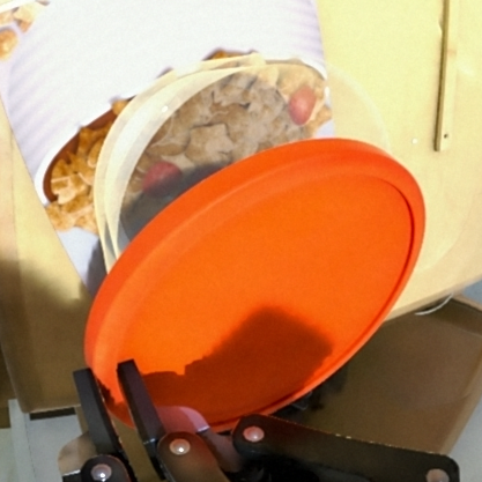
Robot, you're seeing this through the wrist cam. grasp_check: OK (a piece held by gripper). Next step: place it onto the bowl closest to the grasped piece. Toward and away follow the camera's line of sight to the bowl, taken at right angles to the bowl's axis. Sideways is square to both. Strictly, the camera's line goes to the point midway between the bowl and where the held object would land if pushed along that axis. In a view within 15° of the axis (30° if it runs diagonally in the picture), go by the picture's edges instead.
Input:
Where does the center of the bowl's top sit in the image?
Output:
[279, 228]

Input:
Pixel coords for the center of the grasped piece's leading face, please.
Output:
[276, 313]

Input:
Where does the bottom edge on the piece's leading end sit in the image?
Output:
[155, 421]

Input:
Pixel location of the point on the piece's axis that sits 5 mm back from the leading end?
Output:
[283, 321]

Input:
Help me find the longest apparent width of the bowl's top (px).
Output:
335 px

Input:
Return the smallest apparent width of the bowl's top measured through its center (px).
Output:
264 px

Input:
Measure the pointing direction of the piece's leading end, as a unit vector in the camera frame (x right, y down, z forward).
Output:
[-0.58, -0.50, 0.65]

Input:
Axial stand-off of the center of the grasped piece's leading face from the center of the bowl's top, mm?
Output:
18.8 mm

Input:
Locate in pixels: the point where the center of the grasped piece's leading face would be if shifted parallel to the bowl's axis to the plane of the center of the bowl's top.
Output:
[254, 292]

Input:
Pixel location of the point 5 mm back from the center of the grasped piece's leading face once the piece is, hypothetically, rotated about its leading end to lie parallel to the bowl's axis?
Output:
[283, 319]

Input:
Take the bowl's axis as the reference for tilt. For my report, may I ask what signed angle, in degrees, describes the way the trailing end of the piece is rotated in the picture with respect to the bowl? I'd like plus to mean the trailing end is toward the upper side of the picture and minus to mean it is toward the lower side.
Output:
-9°

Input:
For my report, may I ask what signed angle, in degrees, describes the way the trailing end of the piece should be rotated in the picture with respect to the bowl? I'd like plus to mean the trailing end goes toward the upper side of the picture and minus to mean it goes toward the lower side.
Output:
+9°

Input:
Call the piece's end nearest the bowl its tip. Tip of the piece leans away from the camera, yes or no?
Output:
No

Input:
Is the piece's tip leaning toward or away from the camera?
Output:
It's leaning toward the camera.
